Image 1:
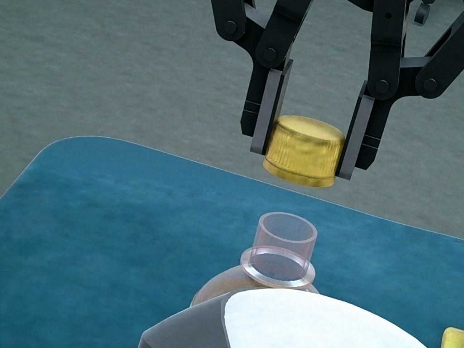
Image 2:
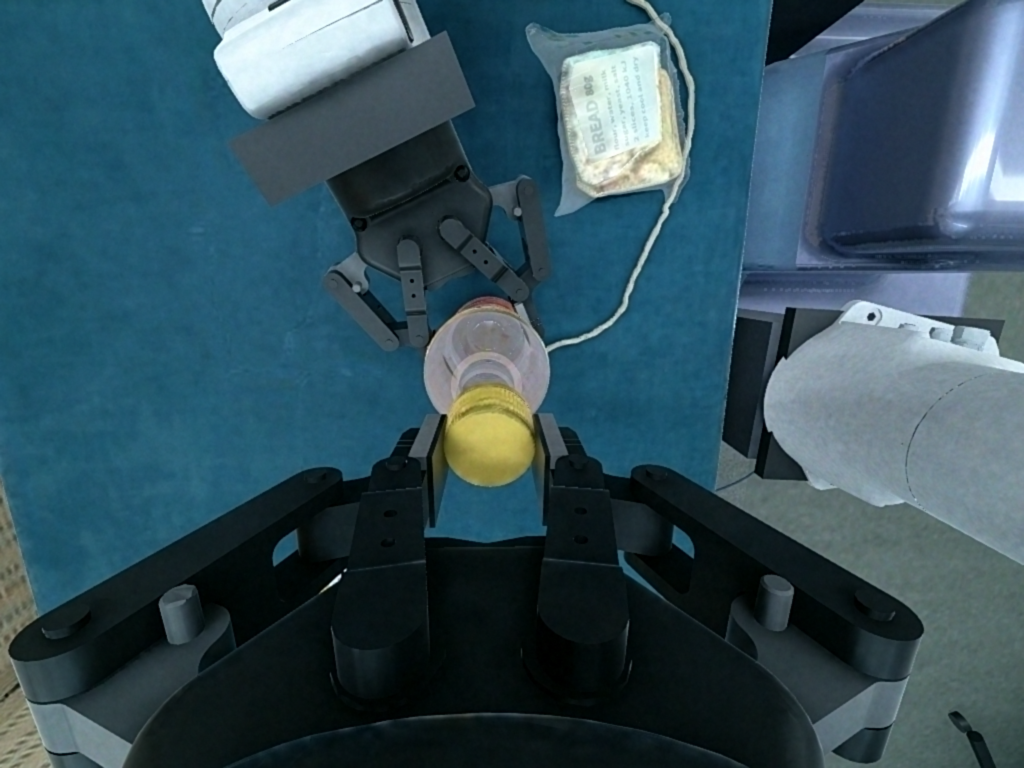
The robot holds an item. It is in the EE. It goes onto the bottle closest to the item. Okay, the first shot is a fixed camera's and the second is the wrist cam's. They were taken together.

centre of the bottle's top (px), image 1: (288, 227)
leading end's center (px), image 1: (298, 172)
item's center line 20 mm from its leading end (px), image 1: (310, 127)
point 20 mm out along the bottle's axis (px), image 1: (299, 186)
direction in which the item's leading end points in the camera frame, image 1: [-0.24, 0.92, 0.31]
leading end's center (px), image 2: (490, 421)
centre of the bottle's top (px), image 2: (486, 398)
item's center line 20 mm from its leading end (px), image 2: (489, 449)
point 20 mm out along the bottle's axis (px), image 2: (485, 412)
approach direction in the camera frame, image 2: [-0.03, -0.23, 0.97]
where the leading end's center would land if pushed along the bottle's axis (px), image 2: (490, 402)
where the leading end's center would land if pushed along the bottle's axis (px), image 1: (284, 223)
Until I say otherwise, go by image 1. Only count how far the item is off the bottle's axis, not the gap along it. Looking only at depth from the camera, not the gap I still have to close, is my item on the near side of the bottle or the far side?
It's on the far side.
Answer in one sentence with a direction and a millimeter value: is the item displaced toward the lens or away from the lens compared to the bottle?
It is displaced 2 mm away from the lens.
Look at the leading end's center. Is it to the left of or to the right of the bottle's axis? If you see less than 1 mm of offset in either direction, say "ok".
left
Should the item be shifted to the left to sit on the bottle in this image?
No
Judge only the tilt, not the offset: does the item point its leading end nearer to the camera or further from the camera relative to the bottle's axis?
nearer
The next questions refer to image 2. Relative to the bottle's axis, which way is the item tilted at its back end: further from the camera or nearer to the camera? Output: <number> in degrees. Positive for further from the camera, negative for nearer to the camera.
+8
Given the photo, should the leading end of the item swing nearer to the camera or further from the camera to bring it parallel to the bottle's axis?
further
